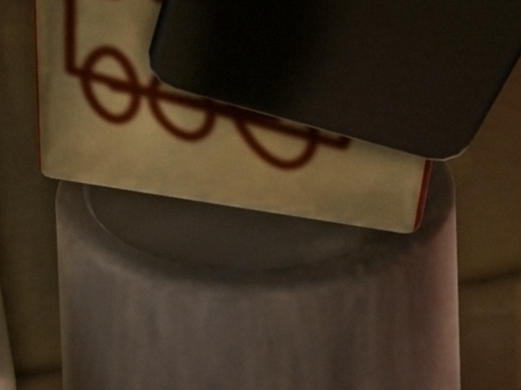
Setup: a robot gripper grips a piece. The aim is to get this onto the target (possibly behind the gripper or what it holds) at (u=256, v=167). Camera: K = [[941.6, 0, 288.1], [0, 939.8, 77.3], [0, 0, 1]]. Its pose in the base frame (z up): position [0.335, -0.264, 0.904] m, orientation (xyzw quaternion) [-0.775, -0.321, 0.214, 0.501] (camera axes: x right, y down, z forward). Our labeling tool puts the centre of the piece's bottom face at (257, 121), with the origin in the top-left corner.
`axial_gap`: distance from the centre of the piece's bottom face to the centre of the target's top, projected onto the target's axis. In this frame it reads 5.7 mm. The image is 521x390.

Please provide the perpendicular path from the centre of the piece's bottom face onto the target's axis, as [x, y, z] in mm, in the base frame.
[-1.3, 0.8, 0.0]
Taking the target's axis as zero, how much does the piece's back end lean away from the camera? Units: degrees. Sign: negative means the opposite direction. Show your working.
If it were straight, the piece would be seen about 63° from end-on
It's seen about 61° from end-on
Its back end leans 63 - 61 = 2° nearer to the camera, so its lower end points further from the camera
=> -2
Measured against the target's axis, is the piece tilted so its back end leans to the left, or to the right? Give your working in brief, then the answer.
Lower end at (257, 121)
10 mm back along its center line: (266, 20)
If it were straight, that would be at (254, 18)
The difference has a component of 11.3 px to the right
At about 11.59 px/mm, that's 11.3 / 11.59 = 1.0 mm
Its back end leans asin(1.0 / 10) = 6° that way, so its lower end points to the left
=> Right
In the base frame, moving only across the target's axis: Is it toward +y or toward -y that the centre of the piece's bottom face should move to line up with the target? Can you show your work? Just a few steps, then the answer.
Move to the right ≈ -0.2 mm, along [0.67, 0.74, 0.00]
Move further from the camera ≈ 1.5 mm, along [-0.74, 0.67, 0.00]
y: -0.2 × 0.74 + 1.5 × 0.67 = 0.9 mm
=> +y
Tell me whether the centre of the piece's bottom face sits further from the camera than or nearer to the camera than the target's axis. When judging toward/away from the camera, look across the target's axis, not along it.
Nearer
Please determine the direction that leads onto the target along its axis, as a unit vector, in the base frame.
[0.00, 0.00, -1.00]
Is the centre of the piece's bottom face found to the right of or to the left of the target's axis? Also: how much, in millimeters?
0.2 mm right
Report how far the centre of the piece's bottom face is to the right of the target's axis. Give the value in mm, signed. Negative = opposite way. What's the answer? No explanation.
0.2
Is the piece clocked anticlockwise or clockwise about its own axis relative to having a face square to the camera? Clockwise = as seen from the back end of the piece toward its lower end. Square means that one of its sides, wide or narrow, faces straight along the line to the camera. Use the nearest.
Clockwise
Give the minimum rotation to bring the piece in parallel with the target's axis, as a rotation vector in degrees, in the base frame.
[3, -5, 0]
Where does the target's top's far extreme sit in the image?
(254, 86)
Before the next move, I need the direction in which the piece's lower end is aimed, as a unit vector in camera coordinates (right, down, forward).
[-0.09, 0.90, 0.44]
